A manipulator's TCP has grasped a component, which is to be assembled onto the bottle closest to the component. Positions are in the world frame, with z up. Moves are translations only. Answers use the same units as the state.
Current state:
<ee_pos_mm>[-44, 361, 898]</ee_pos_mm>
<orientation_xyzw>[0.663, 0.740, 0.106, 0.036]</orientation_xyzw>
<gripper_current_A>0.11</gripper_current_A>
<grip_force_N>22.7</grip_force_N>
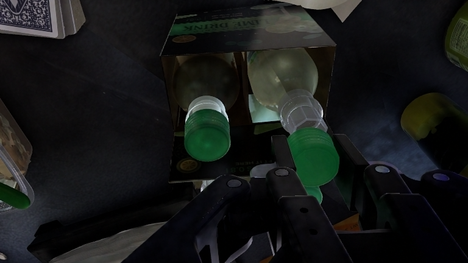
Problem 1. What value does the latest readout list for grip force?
22.7 N

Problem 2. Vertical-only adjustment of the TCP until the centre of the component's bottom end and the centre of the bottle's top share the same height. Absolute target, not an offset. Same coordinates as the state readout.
[-44, 361, 885]

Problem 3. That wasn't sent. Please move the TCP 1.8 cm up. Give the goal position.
[-44, 361, 916]
